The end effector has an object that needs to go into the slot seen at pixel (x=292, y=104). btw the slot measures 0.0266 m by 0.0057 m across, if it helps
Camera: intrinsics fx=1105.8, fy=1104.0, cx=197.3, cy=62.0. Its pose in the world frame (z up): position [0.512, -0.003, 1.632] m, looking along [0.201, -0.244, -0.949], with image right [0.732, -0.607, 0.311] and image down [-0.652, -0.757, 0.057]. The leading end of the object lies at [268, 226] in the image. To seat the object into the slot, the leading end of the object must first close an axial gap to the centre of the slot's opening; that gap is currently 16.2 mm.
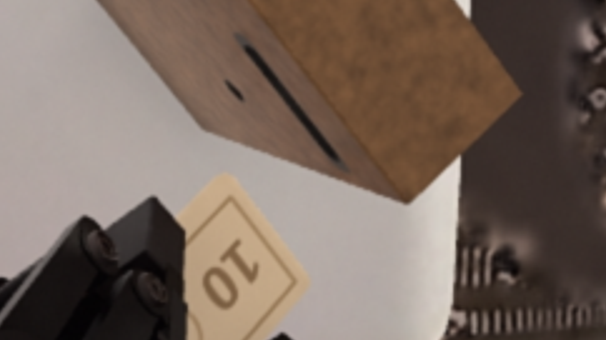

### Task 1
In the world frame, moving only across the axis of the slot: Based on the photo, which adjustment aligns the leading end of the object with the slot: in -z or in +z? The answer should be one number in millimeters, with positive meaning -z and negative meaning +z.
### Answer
-2
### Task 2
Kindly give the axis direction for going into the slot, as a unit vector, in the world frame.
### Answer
[1.00, 0.00, 0.00]
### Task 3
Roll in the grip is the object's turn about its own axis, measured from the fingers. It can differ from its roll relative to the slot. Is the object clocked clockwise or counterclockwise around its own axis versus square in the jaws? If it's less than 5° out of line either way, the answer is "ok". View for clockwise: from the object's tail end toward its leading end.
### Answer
ok
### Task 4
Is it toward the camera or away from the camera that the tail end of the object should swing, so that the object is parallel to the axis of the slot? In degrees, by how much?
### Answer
Away, 16°
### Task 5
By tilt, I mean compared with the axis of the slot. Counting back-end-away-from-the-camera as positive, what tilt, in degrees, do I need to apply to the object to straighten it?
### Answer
16 degrees
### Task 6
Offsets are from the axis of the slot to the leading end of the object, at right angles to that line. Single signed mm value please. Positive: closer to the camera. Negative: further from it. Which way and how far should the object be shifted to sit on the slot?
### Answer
7
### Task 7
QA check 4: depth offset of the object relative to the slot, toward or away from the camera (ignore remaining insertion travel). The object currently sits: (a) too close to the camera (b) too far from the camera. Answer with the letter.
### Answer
b
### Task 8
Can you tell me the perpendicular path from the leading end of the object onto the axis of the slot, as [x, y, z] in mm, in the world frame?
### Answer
[0.0, 14.1, 2.2]
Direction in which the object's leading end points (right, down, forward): [0.64, -0.60, 0.47]
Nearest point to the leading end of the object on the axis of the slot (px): [223, 168]
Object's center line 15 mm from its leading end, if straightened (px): [205, 285]
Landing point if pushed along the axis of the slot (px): [334, 163]
